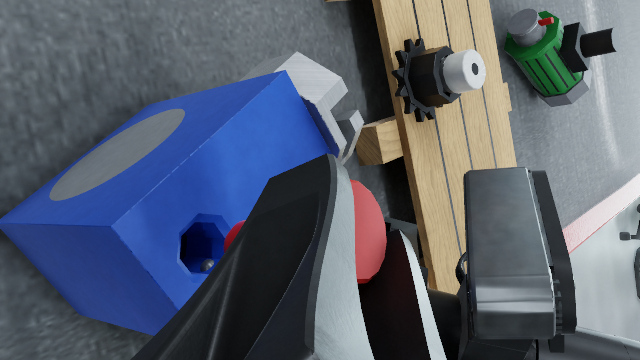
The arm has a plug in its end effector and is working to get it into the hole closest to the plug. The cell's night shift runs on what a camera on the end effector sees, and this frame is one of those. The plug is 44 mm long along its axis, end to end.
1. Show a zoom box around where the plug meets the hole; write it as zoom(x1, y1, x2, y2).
zoom(80, 30, 410, 360)
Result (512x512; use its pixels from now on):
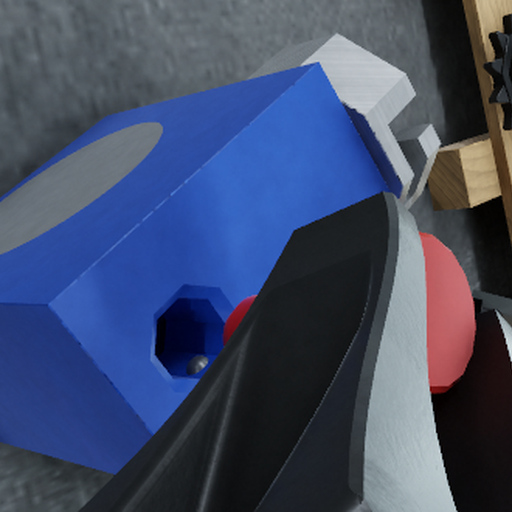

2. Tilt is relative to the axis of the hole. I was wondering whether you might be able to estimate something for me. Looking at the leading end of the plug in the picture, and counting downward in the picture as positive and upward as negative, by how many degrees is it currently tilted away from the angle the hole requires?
+8°

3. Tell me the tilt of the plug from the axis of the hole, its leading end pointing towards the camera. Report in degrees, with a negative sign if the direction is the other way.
5

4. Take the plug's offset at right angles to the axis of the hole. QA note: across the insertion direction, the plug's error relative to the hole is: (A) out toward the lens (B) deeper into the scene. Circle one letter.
A

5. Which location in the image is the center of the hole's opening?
[197, 338]

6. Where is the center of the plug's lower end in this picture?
[246, 339]

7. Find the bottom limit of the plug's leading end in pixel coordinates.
[246, 375]

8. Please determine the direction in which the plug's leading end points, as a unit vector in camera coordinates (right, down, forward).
[-0.77, 0.18, 0.61]

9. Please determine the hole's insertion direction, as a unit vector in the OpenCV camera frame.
[-0.72, 0.05, 0.69]

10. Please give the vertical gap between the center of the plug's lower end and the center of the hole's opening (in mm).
19

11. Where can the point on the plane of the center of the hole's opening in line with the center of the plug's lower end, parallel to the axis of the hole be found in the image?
[188, 336]

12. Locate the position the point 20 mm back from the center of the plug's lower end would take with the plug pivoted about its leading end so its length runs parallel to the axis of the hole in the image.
[316, 343]

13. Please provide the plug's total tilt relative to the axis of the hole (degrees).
10
